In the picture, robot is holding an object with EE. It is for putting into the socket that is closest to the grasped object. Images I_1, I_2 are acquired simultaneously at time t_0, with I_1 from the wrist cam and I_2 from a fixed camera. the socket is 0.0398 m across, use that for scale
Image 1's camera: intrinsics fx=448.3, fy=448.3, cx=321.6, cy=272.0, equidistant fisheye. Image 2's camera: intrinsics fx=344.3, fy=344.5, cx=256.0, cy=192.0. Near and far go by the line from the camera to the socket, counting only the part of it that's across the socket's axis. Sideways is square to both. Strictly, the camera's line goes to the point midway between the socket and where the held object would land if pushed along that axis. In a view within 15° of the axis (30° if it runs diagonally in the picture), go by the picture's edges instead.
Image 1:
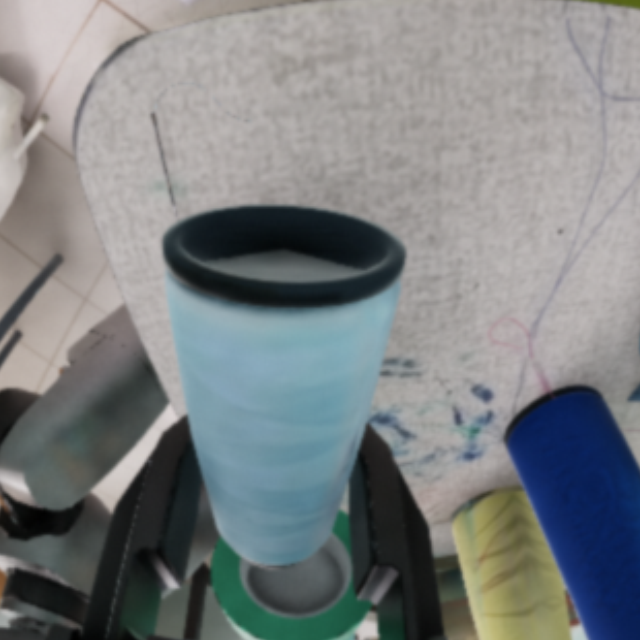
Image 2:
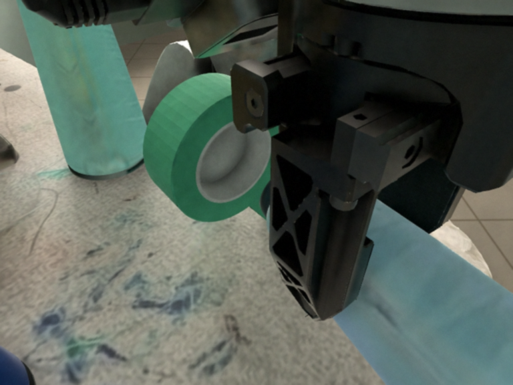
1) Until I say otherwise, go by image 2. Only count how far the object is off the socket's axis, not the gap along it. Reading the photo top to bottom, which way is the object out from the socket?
Toward the top
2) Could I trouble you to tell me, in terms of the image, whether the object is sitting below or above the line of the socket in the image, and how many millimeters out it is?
Above, 4 mm
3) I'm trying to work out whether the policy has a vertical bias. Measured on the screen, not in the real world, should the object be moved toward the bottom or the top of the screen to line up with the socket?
Bottom
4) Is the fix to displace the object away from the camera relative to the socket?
No
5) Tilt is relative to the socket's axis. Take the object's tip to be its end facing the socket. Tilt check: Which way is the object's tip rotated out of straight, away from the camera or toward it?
The tip is rotated 6° toward the camera.
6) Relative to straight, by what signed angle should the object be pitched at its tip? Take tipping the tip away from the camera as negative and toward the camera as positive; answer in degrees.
-6°
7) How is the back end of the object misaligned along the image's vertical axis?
Tilted down
